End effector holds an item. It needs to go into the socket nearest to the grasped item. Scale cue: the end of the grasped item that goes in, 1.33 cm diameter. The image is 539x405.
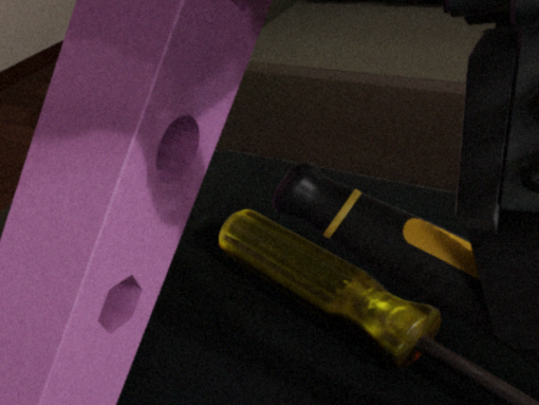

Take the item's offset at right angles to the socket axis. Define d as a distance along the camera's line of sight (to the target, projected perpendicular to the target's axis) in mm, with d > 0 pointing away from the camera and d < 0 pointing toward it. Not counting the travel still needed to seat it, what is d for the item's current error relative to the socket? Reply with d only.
3.9

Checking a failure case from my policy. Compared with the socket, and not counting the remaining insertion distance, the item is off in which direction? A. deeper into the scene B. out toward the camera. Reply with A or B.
A

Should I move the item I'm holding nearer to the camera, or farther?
I should move it nearer.

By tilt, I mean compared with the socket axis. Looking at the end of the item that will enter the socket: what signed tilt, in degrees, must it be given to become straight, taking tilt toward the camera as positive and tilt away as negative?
-16.0°

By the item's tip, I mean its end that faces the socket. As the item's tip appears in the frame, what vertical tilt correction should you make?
Tip tilted down

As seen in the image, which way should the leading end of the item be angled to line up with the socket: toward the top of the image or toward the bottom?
bottom
